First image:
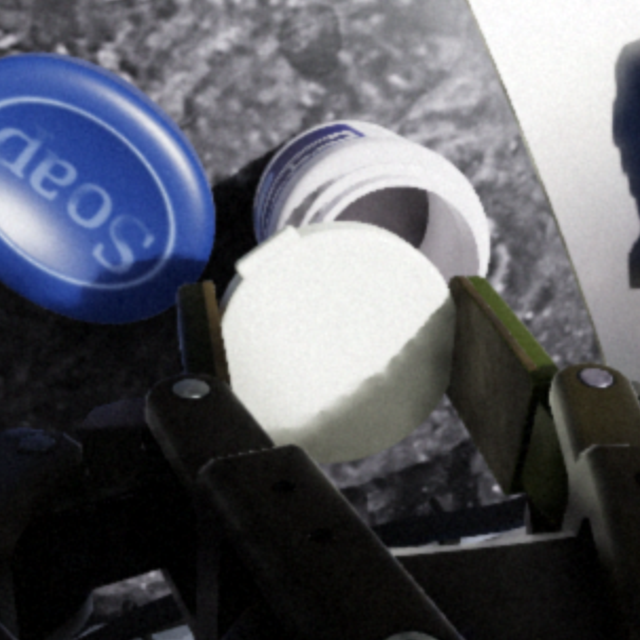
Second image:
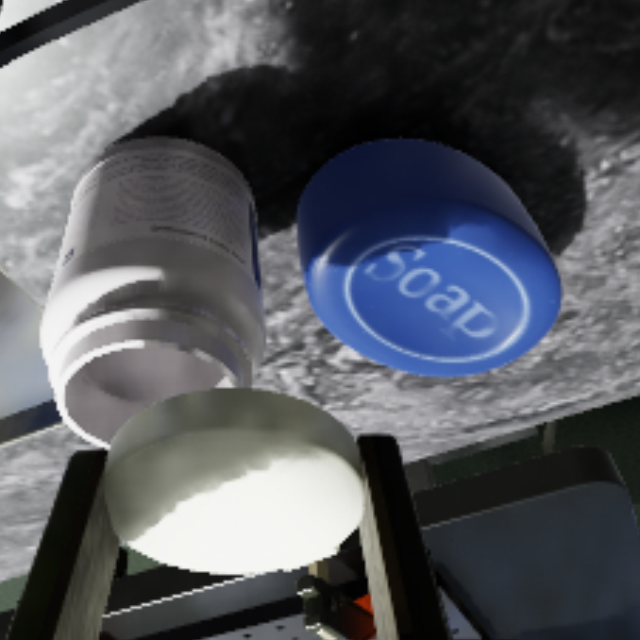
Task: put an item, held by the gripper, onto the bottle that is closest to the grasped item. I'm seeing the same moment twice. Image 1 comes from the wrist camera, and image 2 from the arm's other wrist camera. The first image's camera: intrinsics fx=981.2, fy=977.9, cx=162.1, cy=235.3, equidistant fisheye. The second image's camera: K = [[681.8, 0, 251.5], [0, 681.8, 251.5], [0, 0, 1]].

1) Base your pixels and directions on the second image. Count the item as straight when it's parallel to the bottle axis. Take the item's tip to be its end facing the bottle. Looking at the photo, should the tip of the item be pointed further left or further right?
It should be pointed further left.
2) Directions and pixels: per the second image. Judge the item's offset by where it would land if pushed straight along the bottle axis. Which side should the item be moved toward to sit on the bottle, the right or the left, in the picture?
left
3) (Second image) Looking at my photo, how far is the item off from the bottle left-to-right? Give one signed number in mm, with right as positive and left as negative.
+15.6 mm
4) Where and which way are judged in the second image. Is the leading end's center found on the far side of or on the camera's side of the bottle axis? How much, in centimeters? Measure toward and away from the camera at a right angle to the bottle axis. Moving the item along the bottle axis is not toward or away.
Camera's side, 0.87 cm
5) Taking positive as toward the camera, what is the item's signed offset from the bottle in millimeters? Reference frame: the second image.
+8.7 mm
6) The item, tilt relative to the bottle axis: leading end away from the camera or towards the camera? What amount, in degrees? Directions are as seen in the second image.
Away, 2°
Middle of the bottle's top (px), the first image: (398, 270)
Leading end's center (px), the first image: (332, 337)
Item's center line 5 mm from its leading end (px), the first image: (338, 347)
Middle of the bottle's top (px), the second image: (150, 403)
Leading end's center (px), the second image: (234, 469)
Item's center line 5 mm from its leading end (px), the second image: (233, 495)
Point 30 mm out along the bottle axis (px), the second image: (138, 551)
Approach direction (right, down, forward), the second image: [-0.04, -0.65, 0.76]
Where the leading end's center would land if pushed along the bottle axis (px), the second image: (231, 376)
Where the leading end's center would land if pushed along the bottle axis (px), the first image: (316, 306)
